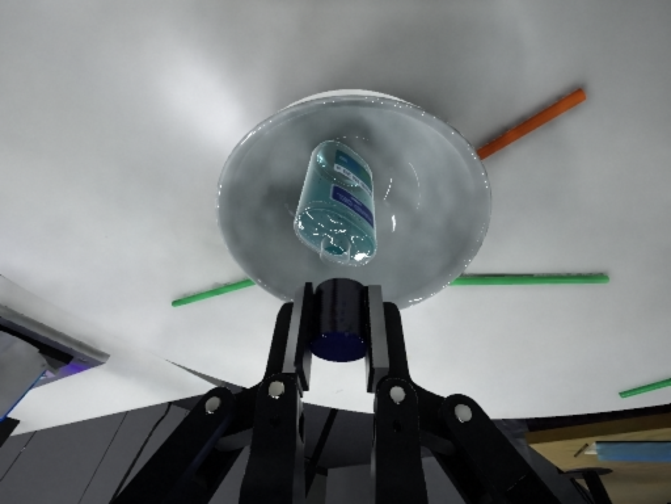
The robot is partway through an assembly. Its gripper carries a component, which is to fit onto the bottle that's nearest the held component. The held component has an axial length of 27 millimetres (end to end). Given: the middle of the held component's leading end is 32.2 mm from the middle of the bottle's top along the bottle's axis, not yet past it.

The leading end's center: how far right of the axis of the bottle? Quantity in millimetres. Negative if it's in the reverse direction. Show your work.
Leading end at x=341, y=293, bottle at x=335, y=245
Gap along the axis ≈ 32.2 mm
Pushed straight on, it lands at x=344, y=245
Its miss has a component of 8.7 px right
Scale that way ≈ 1.88 px/mm
Offset = 8.7 / 1.88 = 4.6 mm
=> 4.6
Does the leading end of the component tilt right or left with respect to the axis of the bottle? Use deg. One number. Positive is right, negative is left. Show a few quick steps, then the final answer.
Leading end at x=341, y=293
20 mm back along its center line: x=340, y=334
If it were straight, that would be at x=338, y=333
The difference has a component of 1.2 px right
At about 2.48 px/mm, that's 1.2 / 2.48 = 0.5 mm
Its rear end leans asin(0.5 / 20) = 1° that way, so its leading end points left
=> -1
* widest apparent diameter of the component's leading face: 53 px
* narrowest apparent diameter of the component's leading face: 31 px
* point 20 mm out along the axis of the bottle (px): x=332, y=272
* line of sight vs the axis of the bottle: 42°
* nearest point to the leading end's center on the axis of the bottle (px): x=331, y=292
